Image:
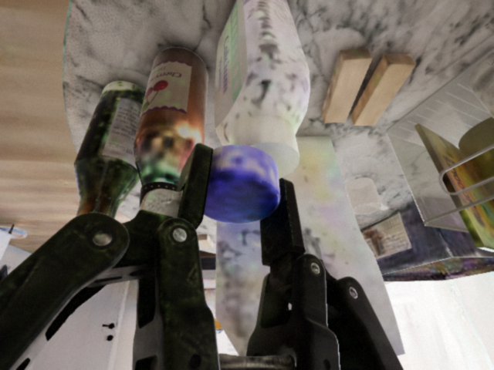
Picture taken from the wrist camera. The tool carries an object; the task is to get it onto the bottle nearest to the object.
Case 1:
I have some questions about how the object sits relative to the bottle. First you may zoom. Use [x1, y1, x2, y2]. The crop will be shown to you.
[120, 70, 350, 300]
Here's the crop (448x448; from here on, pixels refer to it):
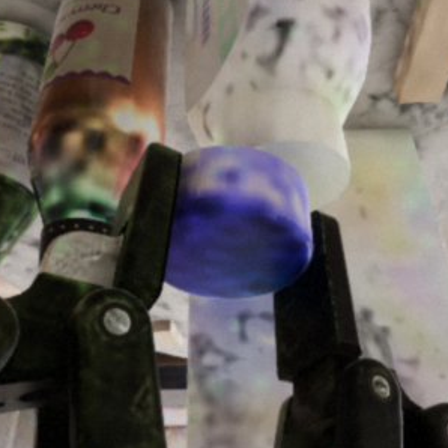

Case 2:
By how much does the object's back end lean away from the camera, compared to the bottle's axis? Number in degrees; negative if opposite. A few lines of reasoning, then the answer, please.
Leading end at (229, 202)
10 mm back along its center line: (227, 234)
If it were straight, that would be at (230, 237)
The difference has a component of 2.5 px nearer to the camera
At about 2.06 px/mm, that's 2.5 / 2.06 = 1.2 mm
Its back end leans asin(1.2 / 10) = 7° that way, so its leading end points further from the camera
Answer: -7

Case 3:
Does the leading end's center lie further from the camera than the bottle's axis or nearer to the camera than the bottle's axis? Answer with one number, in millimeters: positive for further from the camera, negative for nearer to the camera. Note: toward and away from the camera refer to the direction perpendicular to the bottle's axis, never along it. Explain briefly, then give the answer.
Leading end at (229, 202), bottle at (283, 184)
Gap along the axis ≈ 8.7 mm
Pushed straight on, it lands at (228, 174)
Its miss has a component of 13.8 px nearer to the camera
Scale that way ≈ 2.22 px/mm
Offset = 13.8 / 2.22 = 6.2 mm
Answer: -6.2

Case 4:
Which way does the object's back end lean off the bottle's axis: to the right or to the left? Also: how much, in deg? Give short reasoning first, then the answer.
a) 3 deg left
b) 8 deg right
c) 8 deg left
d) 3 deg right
Leading end at (229, 202)
10 mm back along its center line: (227, 234)
If it were straight, that would be at (230, 237)
The difference has a component of 2.3 px to the left
At about 4.19 px/mm, that's 2.3 / 4.19 = 0.5 mm
Its back end leans asin(0.5 / 10) = 3° that way, so its leading end points to the right
Answer: a

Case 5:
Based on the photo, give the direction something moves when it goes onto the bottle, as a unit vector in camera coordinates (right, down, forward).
[-0.05, -0.86, 0.51]

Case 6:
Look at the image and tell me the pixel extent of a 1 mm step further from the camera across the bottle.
2.1

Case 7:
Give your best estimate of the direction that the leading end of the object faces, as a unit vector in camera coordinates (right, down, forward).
[0.02, -0.80, 0.61]

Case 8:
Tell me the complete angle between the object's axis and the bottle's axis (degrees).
8
